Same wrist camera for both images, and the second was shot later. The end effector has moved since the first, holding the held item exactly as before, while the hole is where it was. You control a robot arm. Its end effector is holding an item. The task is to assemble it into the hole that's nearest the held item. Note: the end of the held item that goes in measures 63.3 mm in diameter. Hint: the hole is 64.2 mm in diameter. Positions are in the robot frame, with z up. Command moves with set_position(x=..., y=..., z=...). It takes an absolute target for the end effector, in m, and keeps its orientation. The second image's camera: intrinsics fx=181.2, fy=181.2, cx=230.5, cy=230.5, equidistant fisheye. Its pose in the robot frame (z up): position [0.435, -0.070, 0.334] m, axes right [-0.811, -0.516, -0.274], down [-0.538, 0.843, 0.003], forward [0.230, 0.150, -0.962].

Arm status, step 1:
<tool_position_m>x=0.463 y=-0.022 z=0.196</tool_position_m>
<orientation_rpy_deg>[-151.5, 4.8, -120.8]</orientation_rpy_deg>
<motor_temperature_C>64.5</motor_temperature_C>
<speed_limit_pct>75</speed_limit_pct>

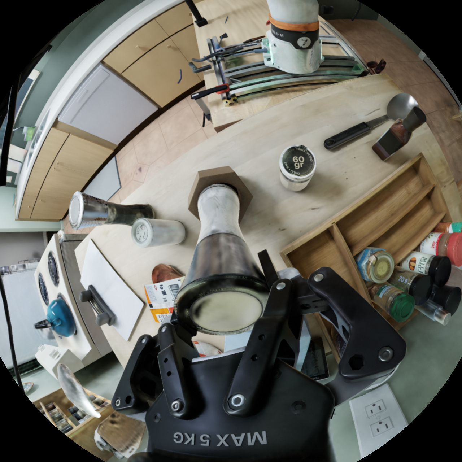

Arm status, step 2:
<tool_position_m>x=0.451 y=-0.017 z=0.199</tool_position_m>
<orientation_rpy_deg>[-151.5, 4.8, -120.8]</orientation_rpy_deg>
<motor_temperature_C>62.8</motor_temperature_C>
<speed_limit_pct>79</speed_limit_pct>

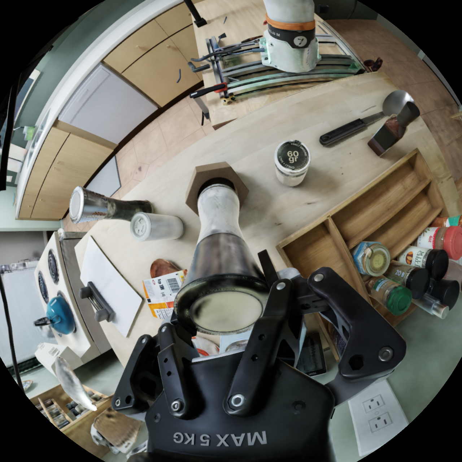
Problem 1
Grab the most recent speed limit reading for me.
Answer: 79%
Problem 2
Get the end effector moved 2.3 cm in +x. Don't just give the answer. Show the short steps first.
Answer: Now at x=0.451 y=-0.017 z=0.199
Move by x=0.023 y=0.000 z=0.000
x: 0.451 + 0.023 = 0.474
y: -0.017 + 0.000 = -0.017
z: 0.199 + 0.000 = 0.199
Final answer: set_position(x=0.474, y=-0.017, z=0.199)
